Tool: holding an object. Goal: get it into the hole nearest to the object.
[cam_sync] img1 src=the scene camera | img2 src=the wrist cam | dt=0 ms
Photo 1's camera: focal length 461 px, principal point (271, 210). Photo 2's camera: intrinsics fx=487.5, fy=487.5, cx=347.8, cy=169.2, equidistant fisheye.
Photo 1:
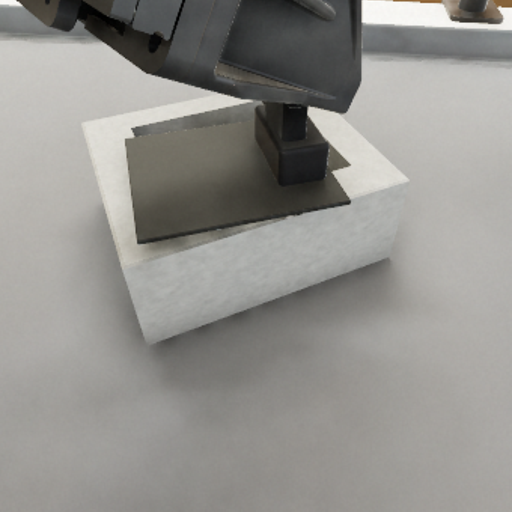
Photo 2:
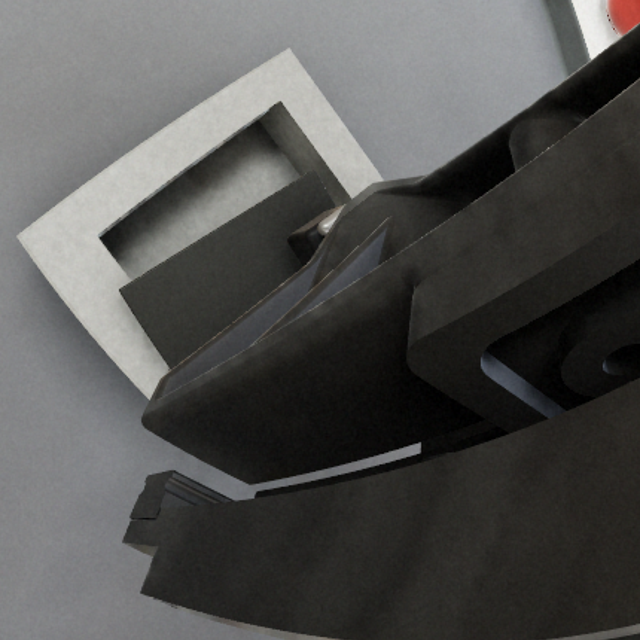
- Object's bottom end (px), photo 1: (229, 171)
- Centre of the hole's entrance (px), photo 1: (235, 145)
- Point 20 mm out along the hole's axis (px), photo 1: (233, 101)
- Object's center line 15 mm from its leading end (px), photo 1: (227, 136)
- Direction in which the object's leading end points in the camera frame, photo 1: [-0.02, 0.75, 0.66]
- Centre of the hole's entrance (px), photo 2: (256, 243)
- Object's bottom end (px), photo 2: (275, 311)
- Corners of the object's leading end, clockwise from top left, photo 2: (117, 289), (312, 170), (401, 321), (239, 459)
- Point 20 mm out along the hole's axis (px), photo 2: (281, 238)
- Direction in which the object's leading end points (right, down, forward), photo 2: [-0.51, 0.23, 0.83]
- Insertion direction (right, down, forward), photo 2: [-0.51, 0.20, 0.84]
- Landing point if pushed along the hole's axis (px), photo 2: (271, 310)
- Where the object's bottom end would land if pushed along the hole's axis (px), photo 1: (229, 177)

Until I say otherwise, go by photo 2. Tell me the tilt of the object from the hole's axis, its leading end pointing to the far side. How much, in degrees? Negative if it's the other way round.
0

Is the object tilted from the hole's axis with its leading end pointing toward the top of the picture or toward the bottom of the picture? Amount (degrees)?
Down, 1°

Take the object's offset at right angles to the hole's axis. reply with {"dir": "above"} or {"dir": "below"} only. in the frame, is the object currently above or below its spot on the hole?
{"dir": "below"}

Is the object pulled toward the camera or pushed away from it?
pushed

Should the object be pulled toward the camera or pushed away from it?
pulled

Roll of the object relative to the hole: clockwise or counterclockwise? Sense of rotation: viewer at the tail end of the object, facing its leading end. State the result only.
Clockwise

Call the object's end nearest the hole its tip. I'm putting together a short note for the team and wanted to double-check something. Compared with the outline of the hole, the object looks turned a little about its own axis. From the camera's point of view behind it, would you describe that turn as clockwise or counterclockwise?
Clockwise

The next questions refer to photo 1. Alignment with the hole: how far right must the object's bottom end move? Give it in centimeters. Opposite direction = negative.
0.32

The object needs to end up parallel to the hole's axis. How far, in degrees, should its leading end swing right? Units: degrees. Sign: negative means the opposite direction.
1
